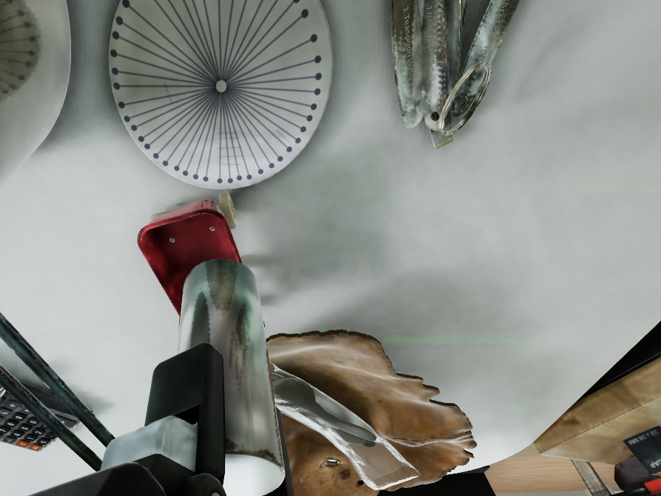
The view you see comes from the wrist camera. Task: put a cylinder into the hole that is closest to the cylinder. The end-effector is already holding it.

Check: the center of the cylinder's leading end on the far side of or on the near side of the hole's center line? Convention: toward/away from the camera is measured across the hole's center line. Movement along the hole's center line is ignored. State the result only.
Near side
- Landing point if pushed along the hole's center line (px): (220, 239)
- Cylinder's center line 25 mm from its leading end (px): (221, 330)
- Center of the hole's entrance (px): (207, 290)
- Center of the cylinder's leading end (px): (220, 288)
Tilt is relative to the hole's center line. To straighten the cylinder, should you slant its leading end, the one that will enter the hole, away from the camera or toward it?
toward
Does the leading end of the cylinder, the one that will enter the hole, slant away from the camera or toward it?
away
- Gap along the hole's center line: 38.1 mm
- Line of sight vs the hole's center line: 42°
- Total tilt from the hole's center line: 2°
